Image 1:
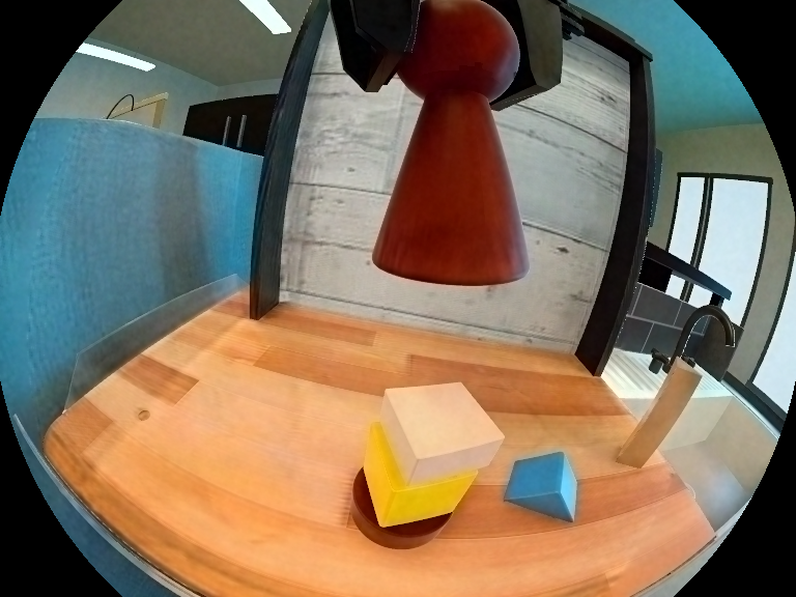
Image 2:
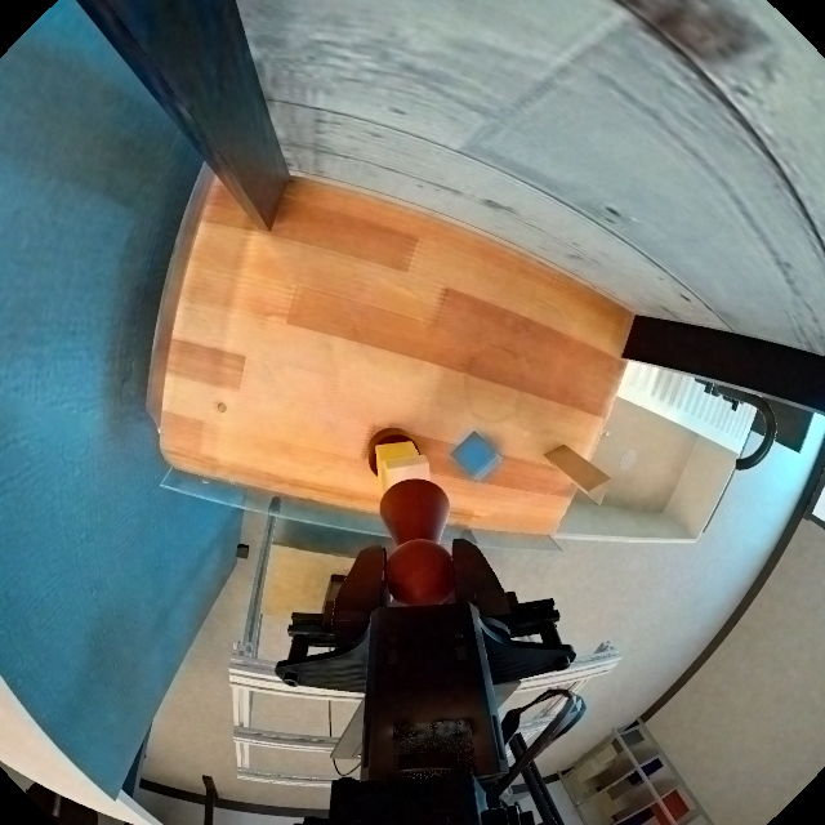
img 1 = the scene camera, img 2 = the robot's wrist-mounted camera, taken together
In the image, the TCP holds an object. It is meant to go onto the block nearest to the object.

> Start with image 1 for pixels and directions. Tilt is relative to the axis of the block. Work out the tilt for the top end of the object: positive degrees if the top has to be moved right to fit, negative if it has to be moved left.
+9°

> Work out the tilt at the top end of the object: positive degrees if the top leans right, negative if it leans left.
-9°

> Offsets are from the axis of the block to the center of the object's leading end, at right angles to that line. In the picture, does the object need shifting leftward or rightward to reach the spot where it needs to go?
It needs shifting rightward.

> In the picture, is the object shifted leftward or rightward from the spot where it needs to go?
It's shifted leftward.

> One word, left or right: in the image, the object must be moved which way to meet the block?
right

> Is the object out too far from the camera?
Yes

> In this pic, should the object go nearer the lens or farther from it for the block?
Nearer

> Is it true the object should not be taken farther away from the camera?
Yes

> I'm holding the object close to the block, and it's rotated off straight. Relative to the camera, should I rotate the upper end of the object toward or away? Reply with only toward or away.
away

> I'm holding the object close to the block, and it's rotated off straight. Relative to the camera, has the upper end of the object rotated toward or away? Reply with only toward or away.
toward

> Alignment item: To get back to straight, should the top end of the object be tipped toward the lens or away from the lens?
The top end should be tipped 4° away from the lens.
